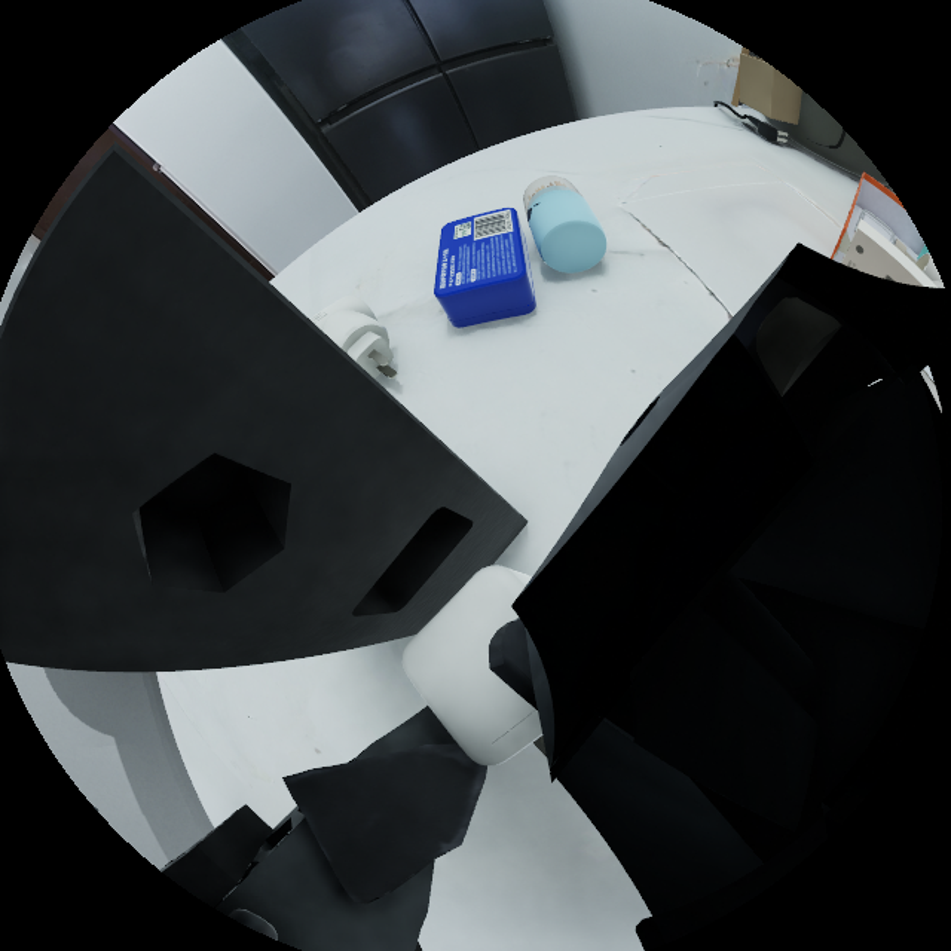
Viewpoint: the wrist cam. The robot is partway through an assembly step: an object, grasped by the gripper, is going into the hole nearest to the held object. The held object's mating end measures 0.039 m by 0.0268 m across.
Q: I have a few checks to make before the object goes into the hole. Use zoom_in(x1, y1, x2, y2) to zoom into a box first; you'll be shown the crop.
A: zoom_in(300, 440, 560, 700)
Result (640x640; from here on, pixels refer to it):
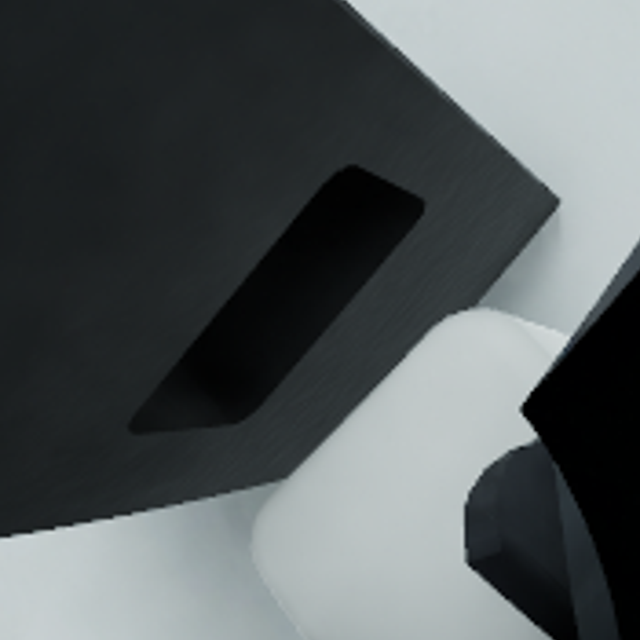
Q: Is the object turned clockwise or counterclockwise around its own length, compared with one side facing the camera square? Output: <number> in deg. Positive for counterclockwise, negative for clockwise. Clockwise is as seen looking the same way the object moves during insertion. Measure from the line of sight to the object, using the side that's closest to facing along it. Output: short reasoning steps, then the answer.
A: Across its leading end, its midline runs from (304, 515) to (502, 313)
Square to the camera, that would run from (279, 512) to (515, 327)
So it's rolled about 21° counterclockwise
Answer: 21
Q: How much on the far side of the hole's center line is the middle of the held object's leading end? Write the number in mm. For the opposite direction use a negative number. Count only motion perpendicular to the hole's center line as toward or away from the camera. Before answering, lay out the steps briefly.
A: Leading end at (399, 421), hole at (285, 314)
Gap along the axis ≈ 18.5 mm
Pushed straight in, it lands at (291, 312)
Its miss has a component of 2.4 px to the far side
Scale that way ≈ 3.15 px/mm
Offset = 2.4 / 3.15 = 0.8 mm
Answer: 0.8
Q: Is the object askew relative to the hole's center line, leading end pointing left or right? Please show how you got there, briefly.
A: Leading end at (399, 421)
10 mm back along its center line: (454, 487)
If it were straight, that would be at (463, 483)
The difference has a component of 9.1 px left
At about 9.16 px/mm, that's 9.1 / 9.16 = 1.0 mm
Its rear end leans asin(1.0 / 10) = 6° that way, so its leading end points right
Answer: Right
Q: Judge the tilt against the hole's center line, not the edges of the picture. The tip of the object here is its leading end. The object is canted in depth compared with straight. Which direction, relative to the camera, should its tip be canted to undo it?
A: Toward the camera
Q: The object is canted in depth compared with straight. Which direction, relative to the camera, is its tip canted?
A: Away from the camera
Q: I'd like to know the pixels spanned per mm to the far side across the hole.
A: 3.2
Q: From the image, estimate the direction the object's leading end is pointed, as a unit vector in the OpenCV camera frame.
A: [-0.60, -0.55, 0.58]
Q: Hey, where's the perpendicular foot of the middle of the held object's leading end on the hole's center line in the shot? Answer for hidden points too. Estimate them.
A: (393, 424)
